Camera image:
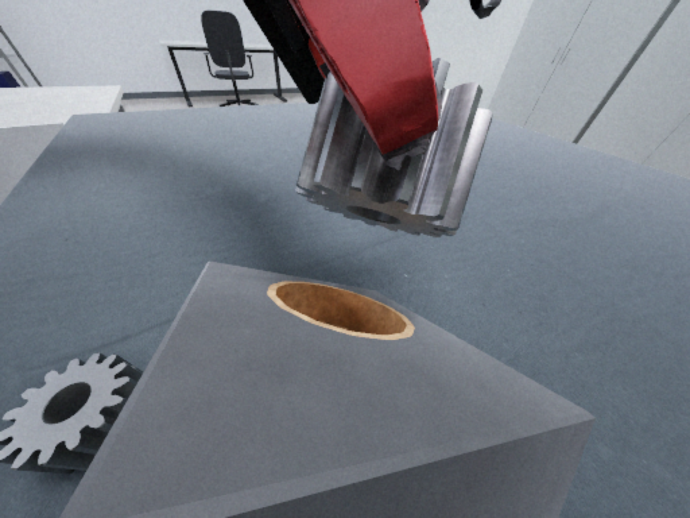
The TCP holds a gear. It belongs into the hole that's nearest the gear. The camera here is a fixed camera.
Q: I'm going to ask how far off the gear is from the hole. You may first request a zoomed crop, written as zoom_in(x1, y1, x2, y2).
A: zoom_in(190, 100, 590, 500)
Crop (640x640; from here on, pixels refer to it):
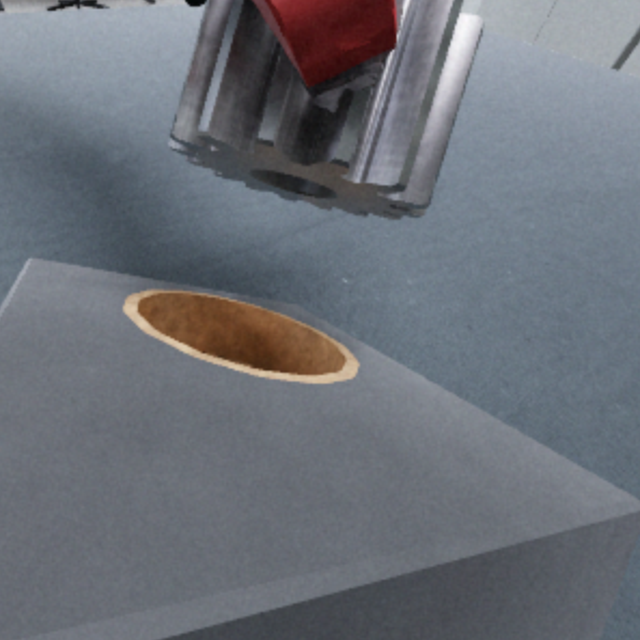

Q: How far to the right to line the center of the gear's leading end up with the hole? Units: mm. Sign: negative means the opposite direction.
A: -1.9

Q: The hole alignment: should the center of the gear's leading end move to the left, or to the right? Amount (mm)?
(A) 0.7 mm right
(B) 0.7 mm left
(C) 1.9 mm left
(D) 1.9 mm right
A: C

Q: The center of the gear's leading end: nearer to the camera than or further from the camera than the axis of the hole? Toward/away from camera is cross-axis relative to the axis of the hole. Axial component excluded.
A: Nearer

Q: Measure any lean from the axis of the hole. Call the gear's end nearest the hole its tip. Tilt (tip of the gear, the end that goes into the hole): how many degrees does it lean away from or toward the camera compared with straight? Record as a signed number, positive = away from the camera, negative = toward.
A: -2°

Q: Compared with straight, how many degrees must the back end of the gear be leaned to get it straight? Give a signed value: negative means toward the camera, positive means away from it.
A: -2°
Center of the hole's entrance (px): [242, 325]
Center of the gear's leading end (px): [292, 184]
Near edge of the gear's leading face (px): [303, 153]
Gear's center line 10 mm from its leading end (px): [309, 126]
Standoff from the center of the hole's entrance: 29.2 mm
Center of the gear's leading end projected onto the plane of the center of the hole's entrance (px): [246, 350]
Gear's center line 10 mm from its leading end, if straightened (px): [308, 125]
